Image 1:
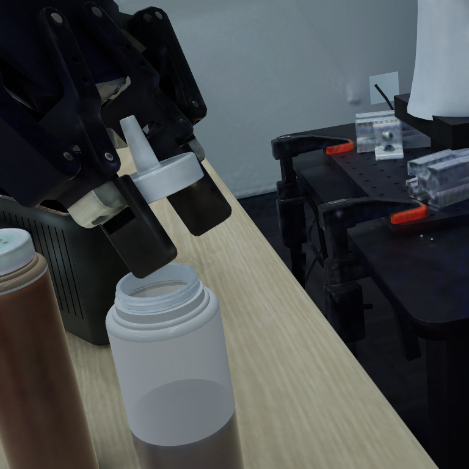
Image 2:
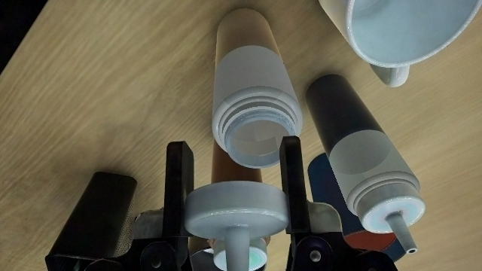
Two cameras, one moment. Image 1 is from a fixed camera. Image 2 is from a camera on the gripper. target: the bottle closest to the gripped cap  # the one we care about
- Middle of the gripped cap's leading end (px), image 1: (159, 193)
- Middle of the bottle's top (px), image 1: (156, 280)
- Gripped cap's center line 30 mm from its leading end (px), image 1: (130, 125)
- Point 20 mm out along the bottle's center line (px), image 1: (147, 236)
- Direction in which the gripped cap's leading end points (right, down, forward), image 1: [0.37, 0.91, 0.20]
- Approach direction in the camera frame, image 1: [0.13, 0.92, 0.38]
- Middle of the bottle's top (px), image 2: (260, 144)
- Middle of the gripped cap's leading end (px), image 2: (236, 201)
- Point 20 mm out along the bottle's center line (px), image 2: (264, 174)
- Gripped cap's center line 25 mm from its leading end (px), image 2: (237, 269)
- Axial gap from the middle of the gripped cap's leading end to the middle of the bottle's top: 33.5 mm
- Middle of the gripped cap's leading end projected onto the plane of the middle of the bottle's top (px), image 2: (233, 146)
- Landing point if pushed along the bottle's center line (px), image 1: (173, 266)
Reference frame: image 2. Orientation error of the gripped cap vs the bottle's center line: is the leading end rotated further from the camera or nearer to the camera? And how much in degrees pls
Nearer, 17°
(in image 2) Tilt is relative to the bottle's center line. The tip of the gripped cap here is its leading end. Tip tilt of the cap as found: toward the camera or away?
As found, the tip is tilted 17° toward the camera.
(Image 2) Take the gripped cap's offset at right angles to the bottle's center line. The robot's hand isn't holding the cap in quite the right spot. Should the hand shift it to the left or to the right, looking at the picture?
It should shift it to the right.
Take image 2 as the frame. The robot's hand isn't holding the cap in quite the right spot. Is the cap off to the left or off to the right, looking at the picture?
It's off to the left.
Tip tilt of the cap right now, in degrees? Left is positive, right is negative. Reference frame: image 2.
-2°
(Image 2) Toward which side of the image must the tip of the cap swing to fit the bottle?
Left
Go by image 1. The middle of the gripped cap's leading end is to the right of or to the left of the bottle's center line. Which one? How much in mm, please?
Right, 8.0 mm
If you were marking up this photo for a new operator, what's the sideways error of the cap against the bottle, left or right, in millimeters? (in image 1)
Right, 8.0 mm
